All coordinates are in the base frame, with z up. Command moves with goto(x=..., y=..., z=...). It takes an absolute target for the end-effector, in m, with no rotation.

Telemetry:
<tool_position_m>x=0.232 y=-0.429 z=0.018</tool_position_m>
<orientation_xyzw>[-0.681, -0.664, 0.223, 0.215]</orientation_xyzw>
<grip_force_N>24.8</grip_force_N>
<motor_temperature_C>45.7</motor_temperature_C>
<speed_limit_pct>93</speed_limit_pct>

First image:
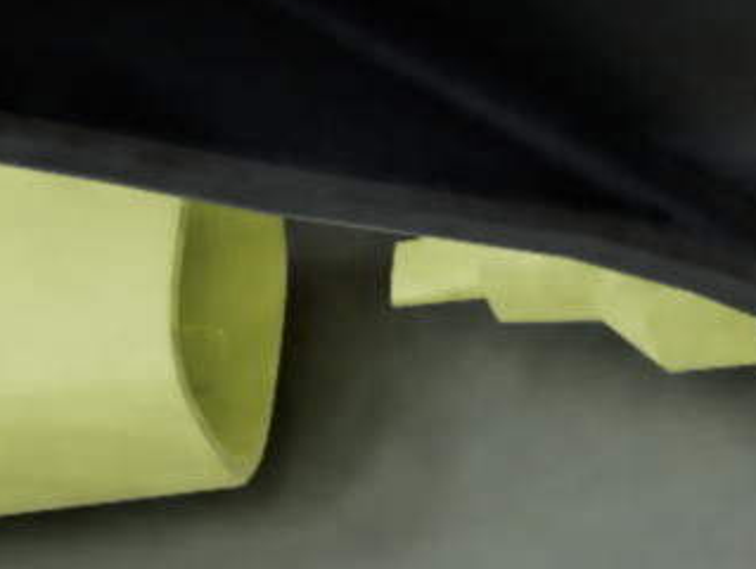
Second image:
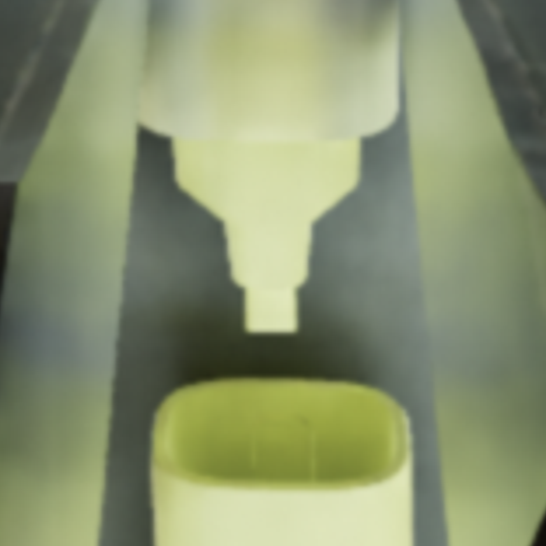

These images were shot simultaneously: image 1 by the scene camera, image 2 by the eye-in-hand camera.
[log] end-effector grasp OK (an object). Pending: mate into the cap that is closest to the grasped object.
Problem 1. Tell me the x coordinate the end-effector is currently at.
0.232
